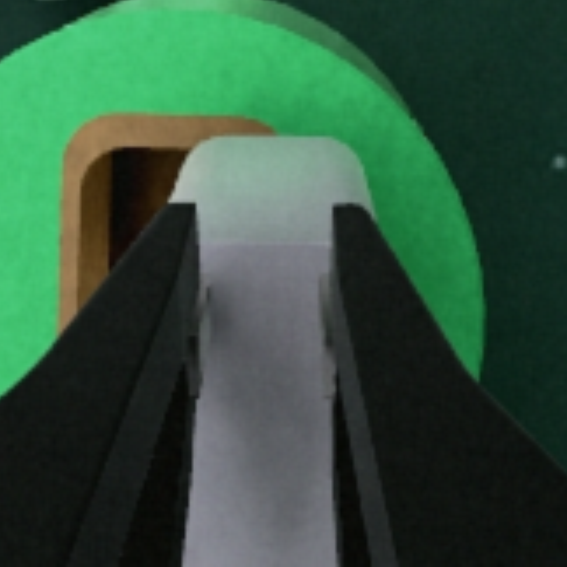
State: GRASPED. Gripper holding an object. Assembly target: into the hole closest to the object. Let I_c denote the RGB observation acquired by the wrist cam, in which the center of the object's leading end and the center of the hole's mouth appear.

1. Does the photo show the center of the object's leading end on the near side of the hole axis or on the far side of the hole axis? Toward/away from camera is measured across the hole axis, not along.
Near side
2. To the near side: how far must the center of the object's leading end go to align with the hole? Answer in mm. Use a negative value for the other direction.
-8
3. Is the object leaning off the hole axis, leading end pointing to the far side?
No
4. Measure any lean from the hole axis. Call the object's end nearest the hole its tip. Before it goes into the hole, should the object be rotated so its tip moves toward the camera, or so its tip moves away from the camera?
It should be rotated so its tip moves away from the camera.
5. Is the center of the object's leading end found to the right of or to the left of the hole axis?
Right
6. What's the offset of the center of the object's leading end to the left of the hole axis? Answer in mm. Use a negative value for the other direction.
-14
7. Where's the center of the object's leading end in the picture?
x=272, y=305
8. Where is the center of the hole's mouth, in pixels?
x=173, y=320
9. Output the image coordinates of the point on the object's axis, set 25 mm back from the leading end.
x=268, y=377
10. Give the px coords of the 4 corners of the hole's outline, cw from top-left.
x=81, y=145, x=275, y=151, x=264, y=495, x=71, y=489
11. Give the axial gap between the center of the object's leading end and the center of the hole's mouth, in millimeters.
9 mm
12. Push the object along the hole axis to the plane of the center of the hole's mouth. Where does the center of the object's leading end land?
x=272, y=287
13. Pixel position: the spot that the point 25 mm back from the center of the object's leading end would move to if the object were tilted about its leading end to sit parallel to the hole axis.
x=269, y=372
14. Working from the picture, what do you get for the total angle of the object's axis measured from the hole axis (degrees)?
2°
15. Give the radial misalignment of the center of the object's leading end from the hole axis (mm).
16 mm
